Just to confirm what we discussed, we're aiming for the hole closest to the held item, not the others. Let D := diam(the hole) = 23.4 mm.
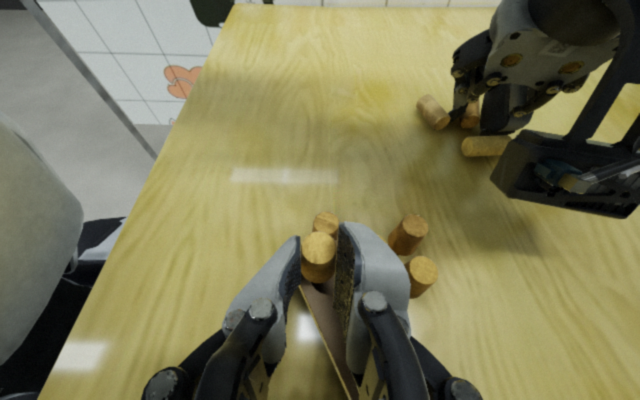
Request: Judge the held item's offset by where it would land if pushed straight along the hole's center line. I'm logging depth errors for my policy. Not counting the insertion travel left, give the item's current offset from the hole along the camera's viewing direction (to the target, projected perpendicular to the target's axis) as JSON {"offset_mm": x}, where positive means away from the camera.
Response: {"offset_mm": 4.7}
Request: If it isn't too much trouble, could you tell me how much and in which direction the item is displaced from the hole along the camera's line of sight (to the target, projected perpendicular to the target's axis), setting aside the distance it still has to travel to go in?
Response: 4.7 mm away from the camera
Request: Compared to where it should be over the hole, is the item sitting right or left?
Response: left
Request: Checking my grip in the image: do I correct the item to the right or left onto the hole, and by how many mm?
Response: Right, 6.9 mm
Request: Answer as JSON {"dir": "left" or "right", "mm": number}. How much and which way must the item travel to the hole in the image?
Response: {"dir": "right", "mm": 6.9}
